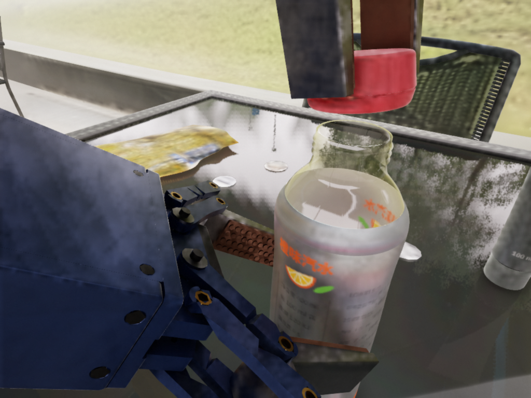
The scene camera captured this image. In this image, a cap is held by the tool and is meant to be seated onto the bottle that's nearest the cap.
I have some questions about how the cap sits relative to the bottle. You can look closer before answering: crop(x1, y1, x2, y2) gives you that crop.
crop(290, 30, 440, 180)
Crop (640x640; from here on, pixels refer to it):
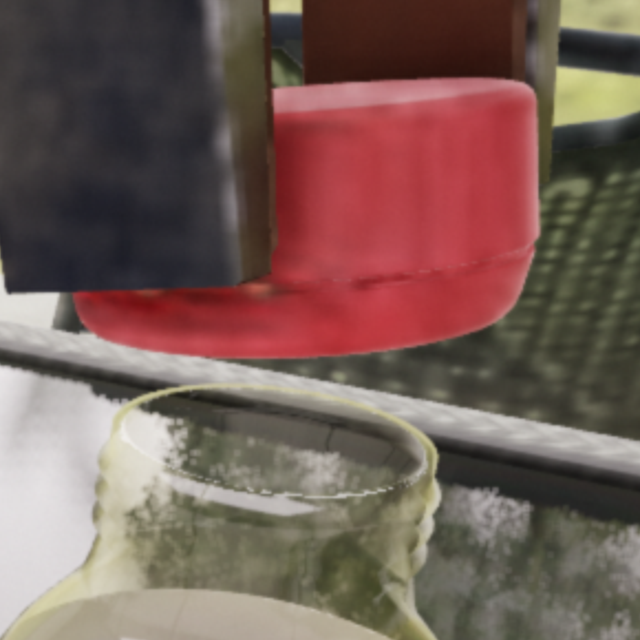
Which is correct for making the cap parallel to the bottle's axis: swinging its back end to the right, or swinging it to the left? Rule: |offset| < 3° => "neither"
Right
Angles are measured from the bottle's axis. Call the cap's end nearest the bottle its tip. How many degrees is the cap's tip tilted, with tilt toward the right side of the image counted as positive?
8°
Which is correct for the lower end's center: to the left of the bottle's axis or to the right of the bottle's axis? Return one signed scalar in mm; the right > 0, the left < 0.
0
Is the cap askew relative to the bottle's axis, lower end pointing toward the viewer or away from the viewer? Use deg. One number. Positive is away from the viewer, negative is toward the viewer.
-4
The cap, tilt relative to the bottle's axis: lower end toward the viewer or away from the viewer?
Toward
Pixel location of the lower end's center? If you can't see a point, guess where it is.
(289, 316)
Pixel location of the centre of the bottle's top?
(271, 435)
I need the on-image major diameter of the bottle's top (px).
330
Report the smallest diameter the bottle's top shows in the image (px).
109
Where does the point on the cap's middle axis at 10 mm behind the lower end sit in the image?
(293, 197)
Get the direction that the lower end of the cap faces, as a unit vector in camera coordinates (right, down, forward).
[0.08, 0.90, 0.43]
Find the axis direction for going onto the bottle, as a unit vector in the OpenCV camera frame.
[-0.03, 0.85, 0.53]
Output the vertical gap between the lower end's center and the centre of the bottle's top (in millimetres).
11
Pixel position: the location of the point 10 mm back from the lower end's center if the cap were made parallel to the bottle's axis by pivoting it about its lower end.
(309, 198)
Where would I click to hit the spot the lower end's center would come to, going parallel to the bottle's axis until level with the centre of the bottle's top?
(269, 435)
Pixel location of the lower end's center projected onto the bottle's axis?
(292, 316)
